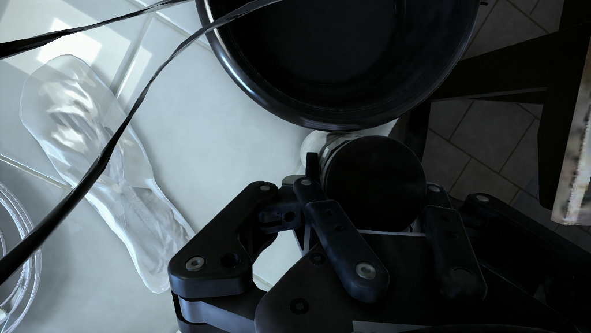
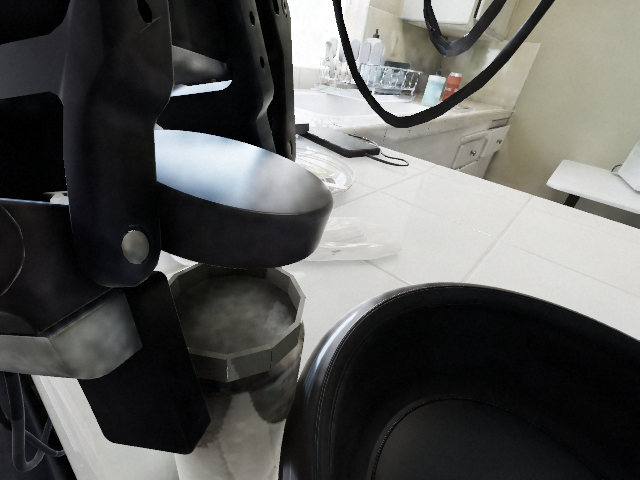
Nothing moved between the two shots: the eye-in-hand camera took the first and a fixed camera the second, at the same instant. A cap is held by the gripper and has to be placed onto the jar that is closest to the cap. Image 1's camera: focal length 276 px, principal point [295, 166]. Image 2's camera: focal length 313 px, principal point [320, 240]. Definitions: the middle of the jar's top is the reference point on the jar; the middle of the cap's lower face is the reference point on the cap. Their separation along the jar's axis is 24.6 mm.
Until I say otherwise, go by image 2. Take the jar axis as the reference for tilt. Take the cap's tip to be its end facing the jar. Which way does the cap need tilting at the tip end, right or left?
Right
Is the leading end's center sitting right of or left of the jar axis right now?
left
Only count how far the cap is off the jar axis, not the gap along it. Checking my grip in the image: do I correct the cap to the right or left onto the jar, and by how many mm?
Right, 1.2 mm
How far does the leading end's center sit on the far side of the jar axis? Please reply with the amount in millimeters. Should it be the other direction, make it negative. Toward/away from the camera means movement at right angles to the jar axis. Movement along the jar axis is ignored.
2.0
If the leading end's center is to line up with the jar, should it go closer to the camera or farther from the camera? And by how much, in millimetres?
2.0 mm closer
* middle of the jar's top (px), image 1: [355, 171]
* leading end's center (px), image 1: [368, 185]
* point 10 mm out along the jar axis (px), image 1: [361, 174]
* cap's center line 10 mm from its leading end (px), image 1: [375, 187]
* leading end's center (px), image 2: [227, 211]
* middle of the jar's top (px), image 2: [233, 297]
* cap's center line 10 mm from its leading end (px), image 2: [235, 170]
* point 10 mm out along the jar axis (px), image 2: [233, 267]
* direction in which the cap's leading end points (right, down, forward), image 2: [-0.31, 0.84, 0.44]
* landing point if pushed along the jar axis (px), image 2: [228, 293]
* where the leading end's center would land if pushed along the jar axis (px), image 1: [352, 174]
